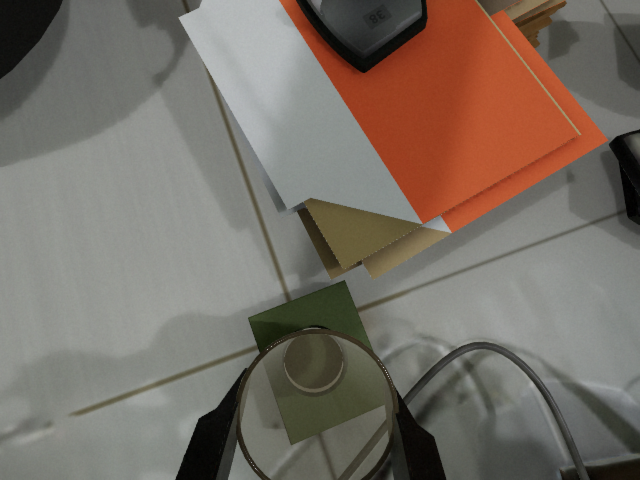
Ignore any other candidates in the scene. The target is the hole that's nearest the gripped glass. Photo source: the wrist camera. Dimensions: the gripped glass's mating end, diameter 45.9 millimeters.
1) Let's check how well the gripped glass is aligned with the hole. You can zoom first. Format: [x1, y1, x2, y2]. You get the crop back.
[230, 250, 410, 430]
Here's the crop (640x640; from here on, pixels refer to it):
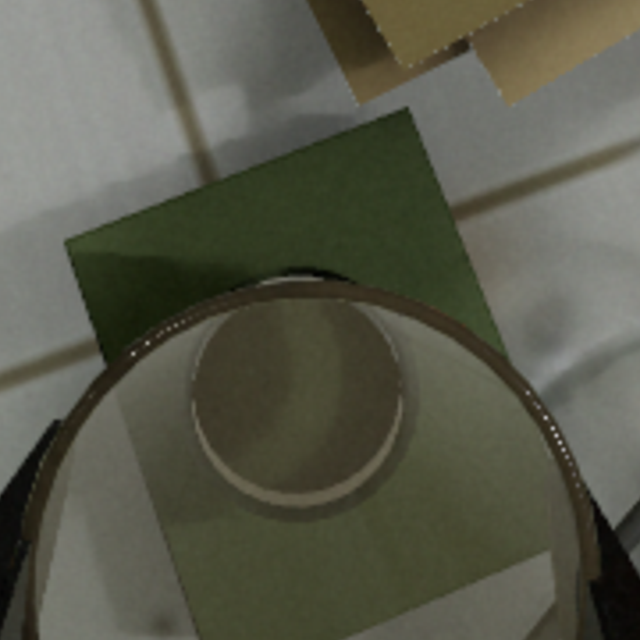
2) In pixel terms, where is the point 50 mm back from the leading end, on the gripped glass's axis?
(302, 465)
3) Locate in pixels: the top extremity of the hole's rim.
(299, 266)
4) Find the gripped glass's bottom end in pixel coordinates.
(297, 385)
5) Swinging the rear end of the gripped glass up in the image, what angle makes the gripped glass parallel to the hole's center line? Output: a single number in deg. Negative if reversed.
6
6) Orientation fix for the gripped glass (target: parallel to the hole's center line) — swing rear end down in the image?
No
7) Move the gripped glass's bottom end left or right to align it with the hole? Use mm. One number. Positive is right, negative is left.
0.4
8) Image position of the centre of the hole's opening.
(298, 392)
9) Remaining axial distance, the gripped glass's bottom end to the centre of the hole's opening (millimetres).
Can't tell exactly when looking along the axis: probably 0 to 13 mm. A look from the side would settle it.
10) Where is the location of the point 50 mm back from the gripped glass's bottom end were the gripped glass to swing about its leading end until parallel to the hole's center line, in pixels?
(301, 425)
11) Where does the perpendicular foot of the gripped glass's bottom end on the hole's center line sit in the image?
(299, 398)
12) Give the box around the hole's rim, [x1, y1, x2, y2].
[176, 267, 419, 522]
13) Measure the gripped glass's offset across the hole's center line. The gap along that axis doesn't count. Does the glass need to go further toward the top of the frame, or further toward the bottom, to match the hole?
Further toward the bottom
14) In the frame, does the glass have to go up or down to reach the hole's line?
It has to go down in the frame.
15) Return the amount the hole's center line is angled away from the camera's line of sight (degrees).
7°
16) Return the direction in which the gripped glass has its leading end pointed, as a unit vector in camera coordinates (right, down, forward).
[-0.03, 0.10, 0.99]
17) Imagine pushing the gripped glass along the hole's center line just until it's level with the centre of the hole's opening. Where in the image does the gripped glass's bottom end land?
(296, 380)
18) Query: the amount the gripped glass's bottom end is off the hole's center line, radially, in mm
2.2 mm
